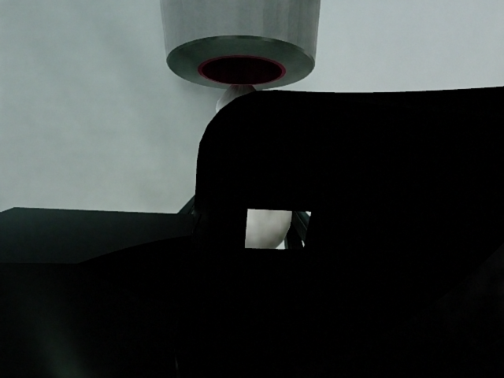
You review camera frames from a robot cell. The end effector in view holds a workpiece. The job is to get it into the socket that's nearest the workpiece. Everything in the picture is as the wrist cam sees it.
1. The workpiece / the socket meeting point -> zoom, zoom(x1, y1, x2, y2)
zoom(200, 20, 350, 170)
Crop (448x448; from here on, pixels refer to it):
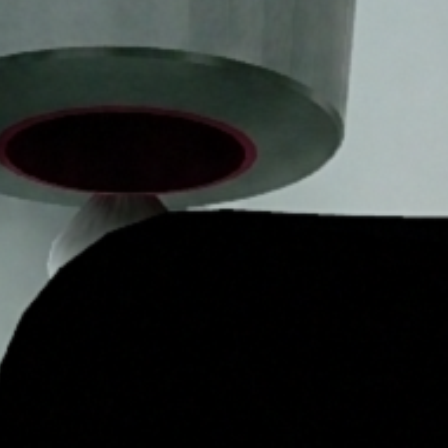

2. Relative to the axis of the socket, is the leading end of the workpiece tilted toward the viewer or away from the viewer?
toward

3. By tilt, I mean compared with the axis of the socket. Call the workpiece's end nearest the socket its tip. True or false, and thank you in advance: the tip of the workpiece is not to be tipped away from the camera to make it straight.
False

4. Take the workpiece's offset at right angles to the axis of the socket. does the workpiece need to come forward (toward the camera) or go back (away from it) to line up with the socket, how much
forward, 4 mm
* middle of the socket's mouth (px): (126, 161)
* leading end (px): (124, 194)
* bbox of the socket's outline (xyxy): [5, 112, 245, 193]
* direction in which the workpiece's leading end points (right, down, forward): [0.01, -0.86, -0.51]
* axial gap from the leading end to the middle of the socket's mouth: 4 mm
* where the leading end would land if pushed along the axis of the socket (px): (124, 168)
